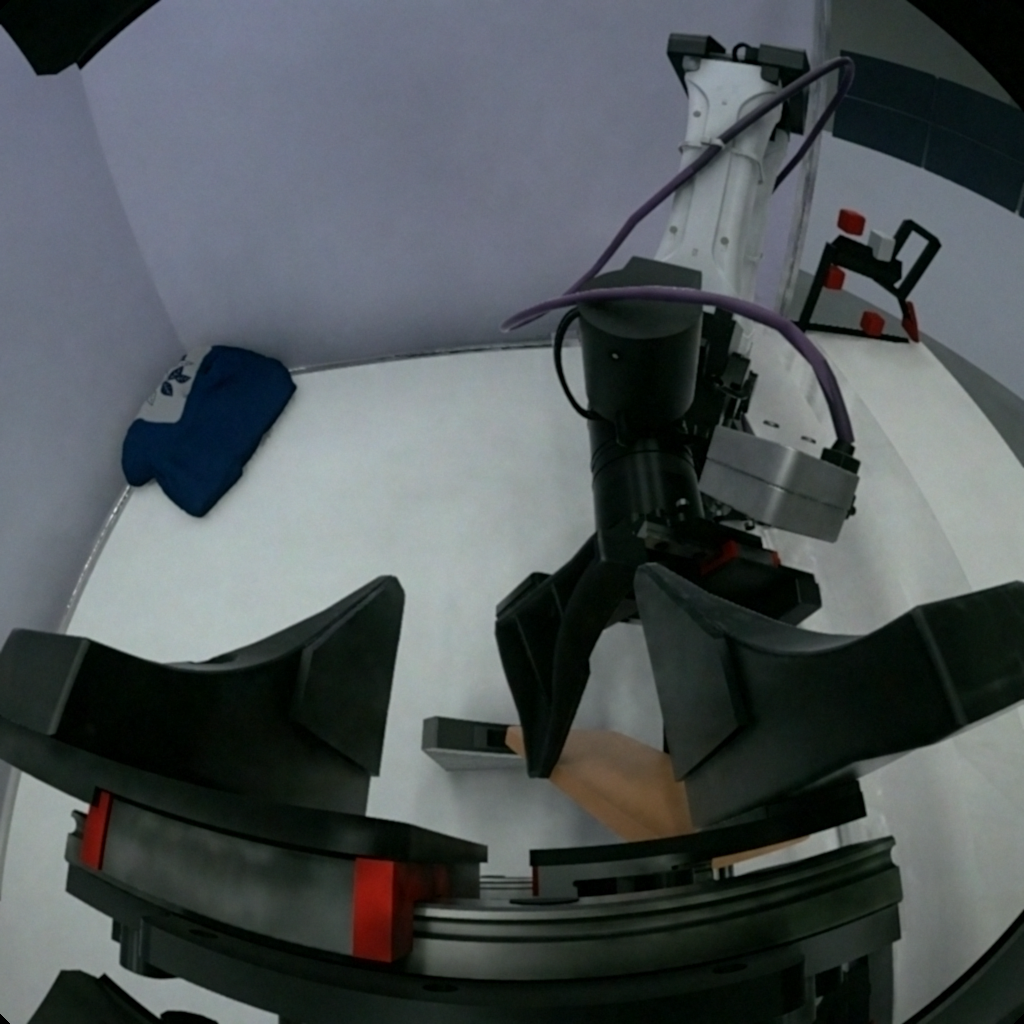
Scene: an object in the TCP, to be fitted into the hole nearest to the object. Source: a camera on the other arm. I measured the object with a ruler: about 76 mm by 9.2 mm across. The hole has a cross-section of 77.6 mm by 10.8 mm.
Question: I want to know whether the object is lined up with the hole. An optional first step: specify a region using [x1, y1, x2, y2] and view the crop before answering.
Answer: [460, 570, 780, 890]
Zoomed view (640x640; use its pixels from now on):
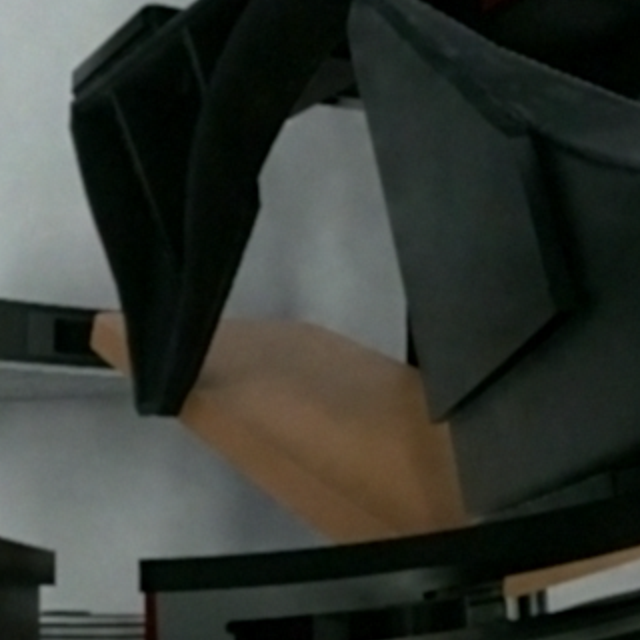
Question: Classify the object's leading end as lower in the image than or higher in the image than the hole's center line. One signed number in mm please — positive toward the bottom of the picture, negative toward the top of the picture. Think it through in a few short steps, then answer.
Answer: Leading end at (201, 330), hole at (162, 343)
Gap along the axis ≈ 24.9 mm
Pushed straight in, it lands at (156, 338)
Its miss has a component of 5.3 px toward the top of the picture
Scale that way ≈ 3.02 px/mm
Offset = 5.3 / 3.02 = 1.8 mm
So: -1.8
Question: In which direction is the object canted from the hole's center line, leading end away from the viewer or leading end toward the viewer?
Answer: Away
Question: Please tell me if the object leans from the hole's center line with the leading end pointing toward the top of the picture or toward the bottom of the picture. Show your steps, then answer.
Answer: Leading end at (201, 330)
50 mm back along its center line: (286, 381)
If it were straight, that would be at (312, 308)
The difference has a component of 66.5 px toward the bottom of the picture
At about 3.72 px/mm, that's 66.5 / 3.72 = 17.9 mm
Its back end leans asin(17.9 / 50) = 21° that way, so its leading end points toward the top of the picture
So: Up
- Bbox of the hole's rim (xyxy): [53, 317, 257, 362]
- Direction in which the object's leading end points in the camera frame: [-0.35, 0.13, 0.93]
